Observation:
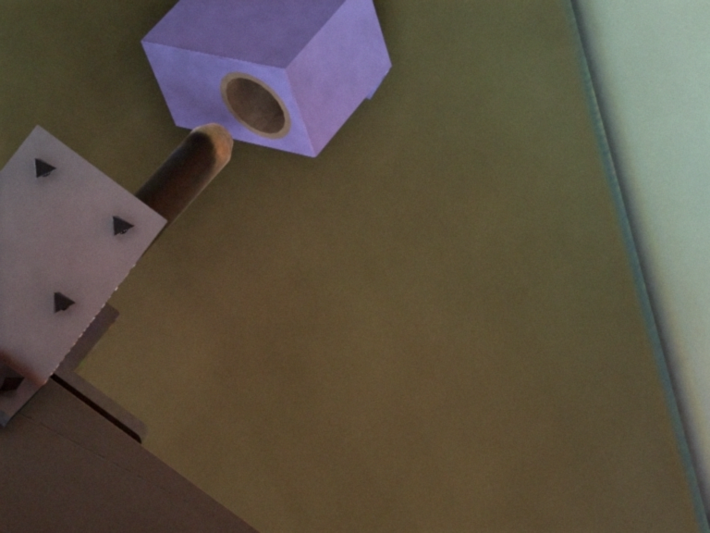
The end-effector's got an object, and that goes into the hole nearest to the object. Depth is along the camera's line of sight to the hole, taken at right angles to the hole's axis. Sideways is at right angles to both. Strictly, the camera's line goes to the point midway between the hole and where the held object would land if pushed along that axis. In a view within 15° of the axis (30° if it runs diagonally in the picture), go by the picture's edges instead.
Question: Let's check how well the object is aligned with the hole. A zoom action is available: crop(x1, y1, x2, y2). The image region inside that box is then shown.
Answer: crop(150, 30, 340, 220)
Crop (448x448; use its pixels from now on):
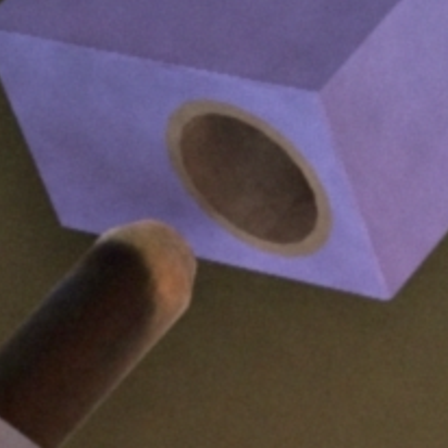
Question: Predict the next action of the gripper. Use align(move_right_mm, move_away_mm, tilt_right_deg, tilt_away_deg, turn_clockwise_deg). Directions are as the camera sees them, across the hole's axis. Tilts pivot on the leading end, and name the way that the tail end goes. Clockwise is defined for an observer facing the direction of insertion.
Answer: align(1.6, -5.3, 1, 0, 0)
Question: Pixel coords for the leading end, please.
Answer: (166, 247)
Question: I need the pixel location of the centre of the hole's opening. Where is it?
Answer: (248, 179)
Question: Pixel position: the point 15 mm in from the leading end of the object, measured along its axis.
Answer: (82, 339)
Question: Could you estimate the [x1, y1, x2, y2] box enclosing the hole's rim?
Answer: [179, 113, 317, 244]
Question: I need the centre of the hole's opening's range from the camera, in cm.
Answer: 41.8 cm
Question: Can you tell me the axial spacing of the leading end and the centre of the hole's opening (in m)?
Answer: 0.0097
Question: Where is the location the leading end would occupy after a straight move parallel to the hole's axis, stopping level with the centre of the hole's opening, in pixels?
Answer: (218, 189)
